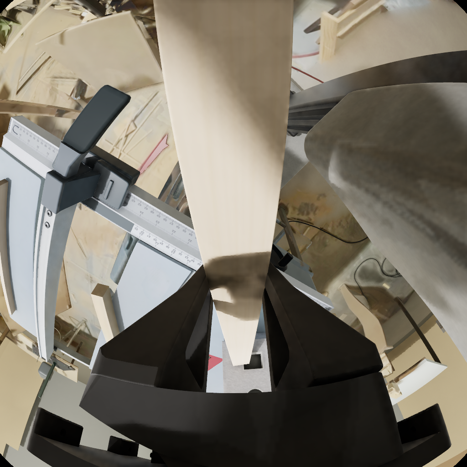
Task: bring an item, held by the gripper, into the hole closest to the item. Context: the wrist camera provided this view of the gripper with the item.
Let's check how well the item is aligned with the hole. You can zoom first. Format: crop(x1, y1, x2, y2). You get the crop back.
crop(190, 300, 290, 400)
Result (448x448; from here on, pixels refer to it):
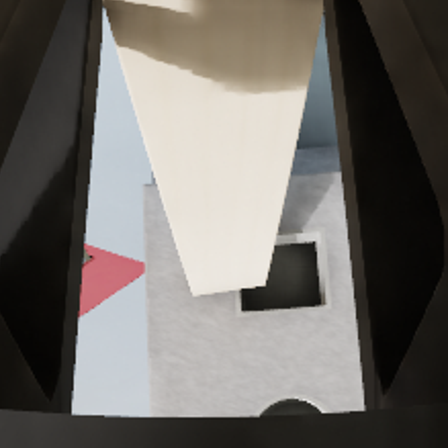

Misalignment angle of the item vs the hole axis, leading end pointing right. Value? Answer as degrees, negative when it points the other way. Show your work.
Leading end at (224, 259)
50 mm back along its center line: (222, 235)
If it were straight, that would be at (220, 238)
The difference has a component of 1.7 px right
At about 3.23 px/mm, that's 1.7 / 3.23 = 0.5 mm
Its tail end leans asin(0.5 / 50) = 1° that way, so its leading end points left
Answer: -1

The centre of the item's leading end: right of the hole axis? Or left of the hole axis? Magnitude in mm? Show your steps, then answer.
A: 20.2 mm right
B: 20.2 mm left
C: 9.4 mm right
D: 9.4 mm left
Leading end at (224, 259), hole at (281, 272)
Gap along the axis ≈ 0.4 mm
Pushed straight in, it lands at (224, 259)
Its miss has a component of 56.9 px left
Scale that way ≈ 2.82 px/mm
Offset = 56.9 / 2.82 = 20.2 mm
Answer: B

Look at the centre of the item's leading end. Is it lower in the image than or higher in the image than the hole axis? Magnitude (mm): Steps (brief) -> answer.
Leading end at (224, 259), hole at (281, 272)
Gap along the axis ≈ 0.4 mm
Pushed straight in, it lands at (224, 259)
Its miss has a component of 13.9 px up in the image
Scale that way ≈ 2.64 px/mm
Offset = 13.9 / 2.64 = 5.3 mm
Answer: 5.3 mm higher

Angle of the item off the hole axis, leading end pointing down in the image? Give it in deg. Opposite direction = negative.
1

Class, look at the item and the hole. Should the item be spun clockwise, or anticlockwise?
clockwise

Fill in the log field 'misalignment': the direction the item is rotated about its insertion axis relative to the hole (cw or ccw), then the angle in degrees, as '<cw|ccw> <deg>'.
ccw 6

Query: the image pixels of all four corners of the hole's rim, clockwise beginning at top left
(236, 238), (319, 231), (326, 305), (241, 312)

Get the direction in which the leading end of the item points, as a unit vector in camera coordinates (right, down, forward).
[0.04, 0.66, 0.75]
